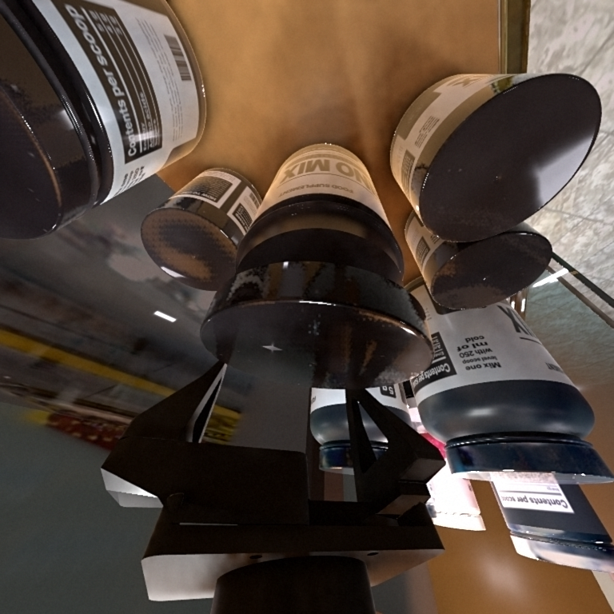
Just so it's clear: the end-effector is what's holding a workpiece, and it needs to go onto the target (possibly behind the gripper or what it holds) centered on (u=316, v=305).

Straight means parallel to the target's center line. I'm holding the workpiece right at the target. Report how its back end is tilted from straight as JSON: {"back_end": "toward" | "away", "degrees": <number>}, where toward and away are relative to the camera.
{"back_end": "away", "degrees": 8}

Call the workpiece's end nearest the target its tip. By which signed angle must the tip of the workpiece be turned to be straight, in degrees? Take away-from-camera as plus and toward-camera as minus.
+8°

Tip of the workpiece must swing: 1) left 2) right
1
